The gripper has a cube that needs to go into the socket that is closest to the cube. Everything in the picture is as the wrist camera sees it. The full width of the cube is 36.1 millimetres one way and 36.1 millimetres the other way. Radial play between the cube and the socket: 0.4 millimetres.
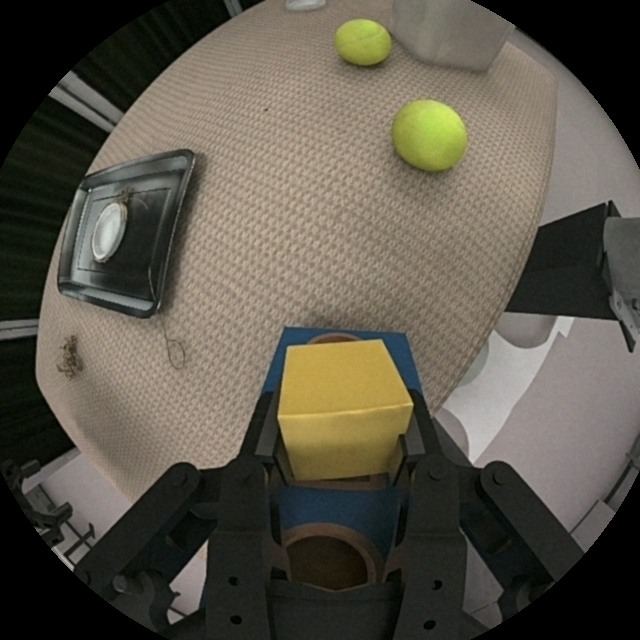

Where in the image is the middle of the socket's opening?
(332, 441)
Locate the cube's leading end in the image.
(340, 440)
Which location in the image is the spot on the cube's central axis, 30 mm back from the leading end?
(340, 385)
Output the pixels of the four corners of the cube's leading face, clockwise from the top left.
(297, 411), (375, 405), (394, 471), (294, 481)
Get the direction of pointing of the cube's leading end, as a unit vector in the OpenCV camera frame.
[0.06, 0.90, 0.43]
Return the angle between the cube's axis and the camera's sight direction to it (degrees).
36 deg
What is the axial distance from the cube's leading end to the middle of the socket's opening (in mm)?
7 mm
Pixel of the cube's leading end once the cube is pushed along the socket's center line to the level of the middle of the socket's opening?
(339, 447)
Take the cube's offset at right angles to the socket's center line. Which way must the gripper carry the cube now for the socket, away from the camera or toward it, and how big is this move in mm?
Away from the camera, 3 mm.
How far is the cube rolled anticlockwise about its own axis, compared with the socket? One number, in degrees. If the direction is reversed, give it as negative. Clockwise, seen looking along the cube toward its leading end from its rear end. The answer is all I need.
8
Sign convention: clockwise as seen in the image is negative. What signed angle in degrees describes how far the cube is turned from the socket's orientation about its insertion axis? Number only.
8
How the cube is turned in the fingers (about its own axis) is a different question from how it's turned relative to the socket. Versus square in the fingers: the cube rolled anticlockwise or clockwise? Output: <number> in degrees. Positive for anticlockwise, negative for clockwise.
6
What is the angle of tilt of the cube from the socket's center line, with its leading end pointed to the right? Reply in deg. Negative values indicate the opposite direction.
5
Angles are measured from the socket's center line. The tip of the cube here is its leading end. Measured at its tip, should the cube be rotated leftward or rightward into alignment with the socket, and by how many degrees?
Leftward, 5°
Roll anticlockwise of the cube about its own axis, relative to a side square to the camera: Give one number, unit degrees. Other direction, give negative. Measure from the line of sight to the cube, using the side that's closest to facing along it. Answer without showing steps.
6
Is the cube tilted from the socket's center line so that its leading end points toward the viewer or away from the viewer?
Toward
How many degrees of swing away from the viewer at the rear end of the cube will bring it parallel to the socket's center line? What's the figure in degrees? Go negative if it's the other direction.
-7
